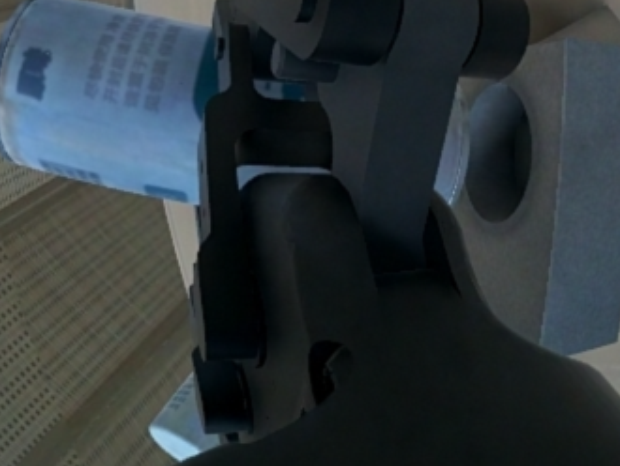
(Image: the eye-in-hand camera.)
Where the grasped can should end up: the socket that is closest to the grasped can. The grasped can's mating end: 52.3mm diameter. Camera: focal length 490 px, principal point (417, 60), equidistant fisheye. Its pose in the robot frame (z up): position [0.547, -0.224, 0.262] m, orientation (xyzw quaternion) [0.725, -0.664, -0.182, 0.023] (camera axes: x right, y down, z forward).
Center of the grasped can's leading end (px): (434, 153)
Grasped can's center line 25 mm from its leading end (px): (360, 143)
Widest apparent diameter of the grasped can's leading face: 153 px
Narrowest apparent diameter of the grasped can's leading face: 61 px
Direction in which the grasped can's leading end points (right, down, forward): [0.93, 0.19, 0.33]
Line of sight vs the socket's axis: 61°
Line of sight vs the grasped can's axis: 67°
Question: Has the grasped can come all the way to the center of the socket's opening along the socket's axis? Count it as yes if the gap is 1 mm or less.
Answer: No
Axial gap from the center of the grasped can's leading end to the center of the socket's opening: 29.8 mm
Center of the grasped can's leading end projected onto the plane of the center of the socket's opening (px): (512, 155)
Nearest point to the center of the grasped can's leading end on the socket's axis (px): (419, 150)
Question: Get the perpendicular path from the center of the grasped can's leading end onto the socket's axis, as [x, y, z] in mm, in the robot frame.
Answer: [-5.4, 7.2, -10.5]
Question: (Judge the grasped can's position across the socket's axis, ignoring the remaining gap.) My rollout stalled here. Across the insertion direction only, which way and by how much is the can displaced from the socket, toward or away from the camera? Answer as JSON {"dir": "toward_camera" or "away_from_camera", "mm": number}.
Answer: {"dir": "toward_camera", "mm": 13.8}
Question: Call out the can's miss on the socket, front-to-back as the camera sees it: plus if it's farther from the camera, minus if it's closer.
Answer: -13.8 mm
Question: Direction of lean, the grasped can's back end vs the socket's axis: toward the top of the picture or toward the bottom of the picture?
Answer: Up
